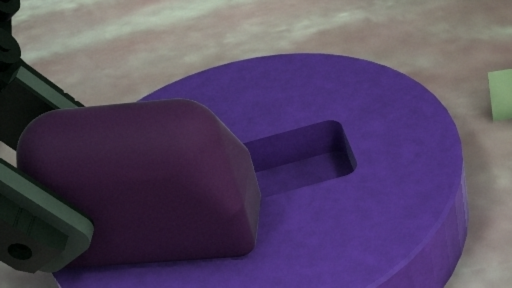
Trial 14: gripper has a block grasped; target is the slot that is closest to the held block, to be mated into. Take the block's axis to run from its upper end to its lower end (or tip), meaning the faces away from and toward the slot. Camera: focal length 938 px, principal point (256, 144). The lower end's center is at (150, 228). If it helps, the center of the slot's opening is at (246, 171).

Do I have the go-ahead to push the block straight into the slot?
Not yet. Tilt the block's upper end 3 deg farther from the camera, pivoting on its lower end. Turn it 14 deg counterclockwise, as seen from its upper end. Shift the block 32.1 mm right and 13.5 mm farther from the camera. Then slide it straight in.
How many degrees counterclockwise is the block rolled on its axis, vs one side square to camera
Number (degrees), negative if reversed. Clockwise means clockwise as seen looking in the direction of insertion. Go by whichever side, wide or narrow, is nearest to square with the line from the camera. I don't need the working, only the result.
-25
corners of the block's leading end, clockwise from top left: (58, 203), (263, 186), (254, 257), (35, 272)
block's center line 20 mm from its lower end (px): (131, 178)
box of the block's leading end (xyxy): [35, 186, 263, 272]
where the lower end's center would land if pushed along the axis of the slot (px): (153, 234)
